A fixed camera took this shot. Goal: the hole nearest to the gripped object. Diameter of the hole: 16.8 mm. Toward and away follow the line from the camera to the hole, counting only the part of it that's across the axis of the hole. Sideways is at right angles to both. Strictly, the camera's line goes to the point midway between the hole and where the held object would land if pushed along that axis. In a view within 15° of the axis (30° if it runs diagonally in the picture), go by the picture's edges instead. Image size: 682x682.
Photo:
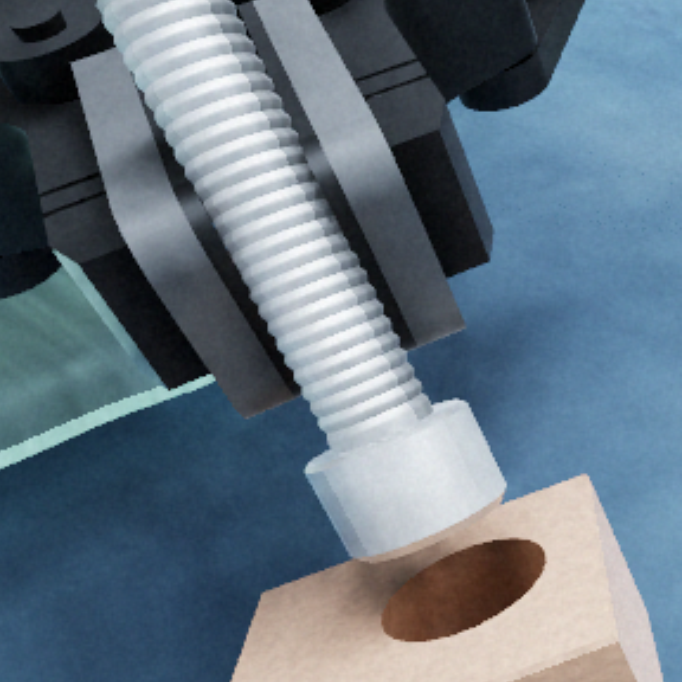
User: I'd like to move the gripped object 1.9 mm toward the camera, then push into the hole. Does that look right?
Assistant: No. Swing the gripped object's tail end 12 deg toward the camera, pivoting on its leading end. Then make that move, and slide it straight in.
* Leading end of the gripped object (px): (433, 528)
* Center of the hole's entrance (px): (463, 587)
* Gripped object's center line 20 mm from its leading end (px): (331, 328)
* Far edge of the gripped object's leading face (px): (426, 515)
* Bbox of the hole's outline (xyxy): [380, 538, 546, 642]
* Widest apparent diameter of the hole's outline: 180 px
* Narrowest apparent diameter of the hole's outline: 76 px
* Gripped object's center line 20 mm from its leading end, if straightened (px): (330, 334)
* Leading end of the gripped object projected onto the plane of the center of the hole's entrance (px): (461, 579)
